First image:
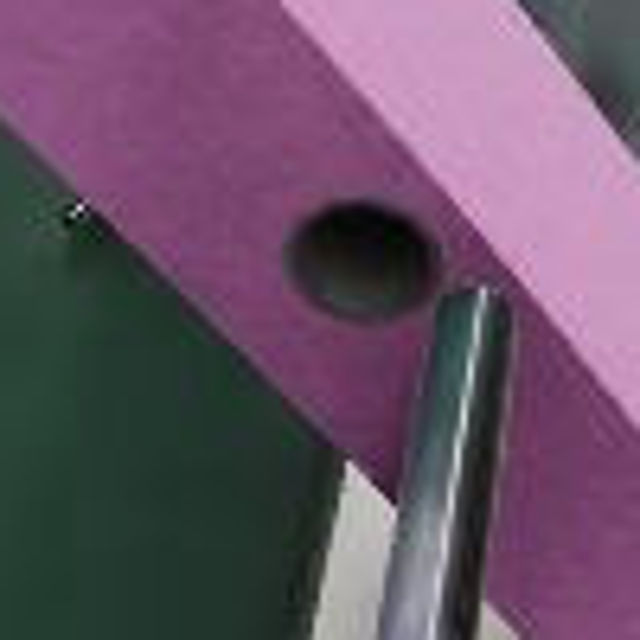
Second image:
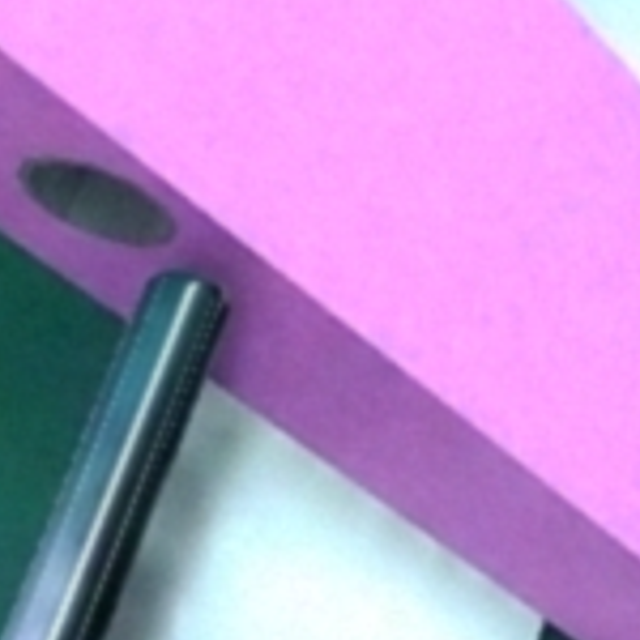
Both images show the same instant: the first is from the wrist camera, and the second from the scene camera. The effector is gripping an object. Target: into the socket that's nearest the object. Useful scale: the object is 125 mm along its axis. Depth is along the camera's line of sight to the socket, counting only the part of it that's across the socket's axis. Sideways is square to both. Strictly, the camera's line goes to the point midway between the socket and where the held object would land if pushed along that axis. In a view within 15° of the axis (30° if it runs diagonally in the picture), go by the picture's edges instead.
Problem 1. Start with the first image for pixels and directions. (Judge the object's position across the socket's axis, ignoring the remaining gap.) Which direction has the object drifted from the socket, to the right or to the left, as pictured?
It has drifted to the right.
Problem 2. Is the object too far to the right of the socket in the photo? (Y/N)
Y
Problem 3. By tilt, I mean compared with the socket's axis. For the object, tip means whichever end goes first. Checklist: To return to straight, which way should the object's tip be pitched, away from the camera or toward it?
The tip should be pitched 9° away from the camera.
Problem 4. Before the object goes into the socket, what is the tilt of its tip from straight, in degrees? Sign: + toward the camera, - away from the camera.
+9°
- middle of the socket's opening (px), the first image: [363, 262]
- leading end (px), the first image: [477, 304]
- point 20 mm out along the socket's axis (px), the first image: [321, 463]
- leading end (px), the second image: [195, 280]
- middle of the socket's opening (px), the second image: [97, 203]
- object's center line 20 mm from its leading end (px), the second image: [77, 579]
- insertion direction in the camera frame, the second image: [0.25, -0.86, 0.44]
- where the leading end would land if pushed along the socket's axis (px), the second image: [213, 238]
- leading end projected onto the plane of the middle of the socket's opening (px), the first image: [480, 276]
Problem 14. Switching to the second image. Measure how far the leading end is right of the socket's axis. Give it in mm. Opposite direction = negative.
7.5
